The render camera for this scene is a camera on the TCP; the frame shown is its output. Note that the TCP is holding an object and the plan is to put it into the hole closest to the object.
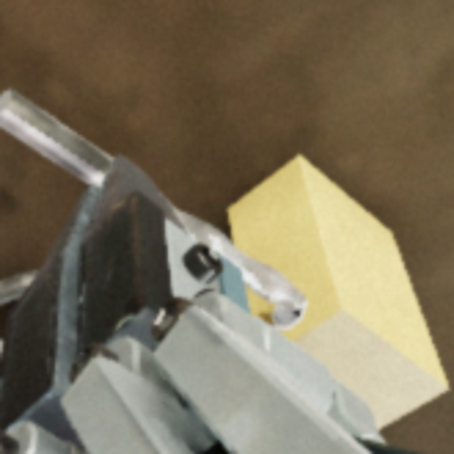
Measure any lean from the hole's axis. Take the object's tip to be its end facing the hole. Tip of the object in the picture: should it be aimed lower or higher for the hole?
lower
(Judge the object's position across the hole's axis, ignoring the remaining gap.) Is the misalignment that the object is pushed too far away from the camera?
No
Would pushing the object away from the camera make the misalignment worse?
No
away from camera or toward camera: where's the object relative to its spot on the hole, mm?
toward camera, 2.0 mm
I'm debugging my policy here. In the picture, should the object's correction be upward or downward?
Downward
